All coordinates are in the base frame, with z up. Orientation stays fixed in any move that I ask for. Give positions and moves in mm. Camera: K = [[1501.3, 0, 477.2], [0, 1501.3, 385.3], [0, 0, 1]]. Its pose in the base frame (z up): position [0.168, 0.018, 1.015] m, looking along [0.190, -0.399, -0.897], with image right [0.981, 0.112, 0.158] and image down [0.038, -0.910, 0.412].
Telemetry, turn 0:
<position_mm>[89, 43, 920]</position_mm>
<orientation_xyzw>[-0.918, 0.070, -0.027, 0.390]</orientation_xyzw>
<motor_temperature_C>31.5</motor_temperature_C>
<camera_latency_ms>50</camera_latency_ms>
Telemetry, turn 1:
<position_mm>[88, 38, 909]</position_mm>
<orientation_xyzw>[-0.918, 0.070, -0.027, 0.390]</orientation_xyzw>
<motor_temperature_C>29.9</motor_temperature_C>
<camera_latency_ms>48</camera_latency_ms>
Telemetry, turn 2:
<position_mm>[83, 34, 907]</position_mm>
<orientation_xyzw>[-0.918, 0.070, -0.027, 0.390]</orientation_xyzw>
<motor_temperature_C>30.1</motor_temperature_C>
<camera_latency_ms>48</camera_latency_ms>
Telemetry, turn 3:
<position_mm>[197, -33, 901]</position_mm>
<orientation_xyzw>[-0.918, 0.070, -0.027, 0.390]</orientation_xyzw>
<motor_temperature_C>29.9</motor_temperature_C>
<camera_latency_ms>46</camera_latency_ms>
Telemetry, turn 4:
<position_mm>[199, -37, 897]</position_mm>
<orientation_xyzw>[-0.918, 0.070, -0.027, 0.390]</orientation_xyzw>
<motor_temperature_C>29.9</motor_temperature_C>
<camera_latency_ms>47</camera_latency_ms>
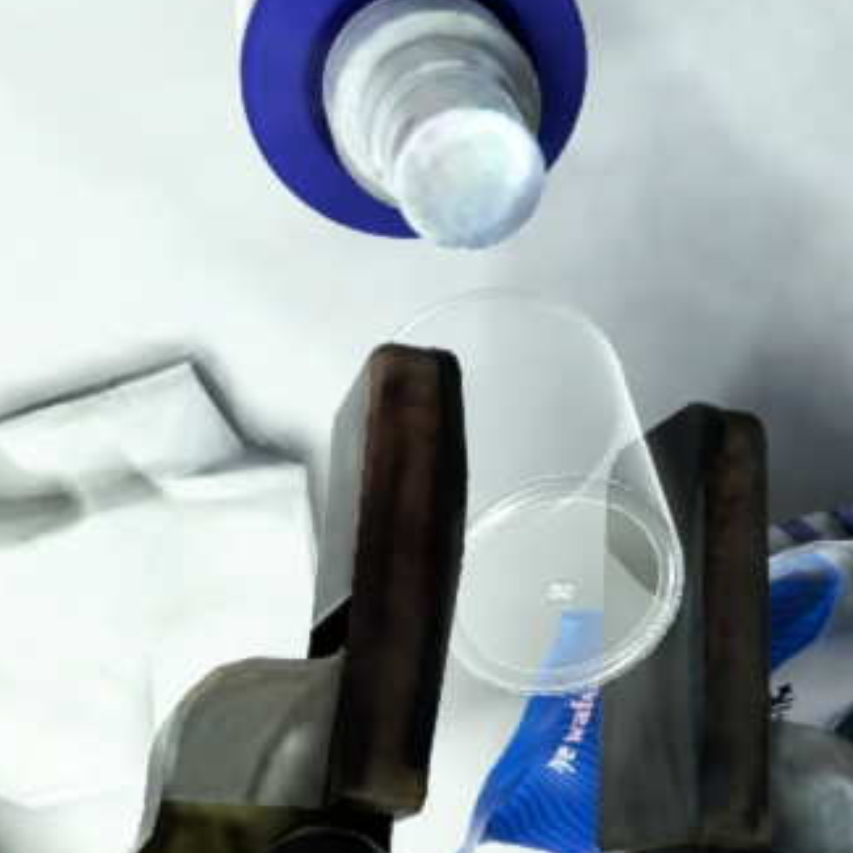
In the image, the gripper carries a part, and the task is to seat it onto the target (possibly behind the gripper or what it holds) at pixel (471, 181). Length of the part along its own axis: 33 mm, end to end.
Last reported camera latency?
47 ms
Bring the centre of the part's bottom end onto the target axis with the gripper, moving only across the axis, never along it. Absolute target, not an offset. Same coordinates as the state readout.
[200, -22, 897]
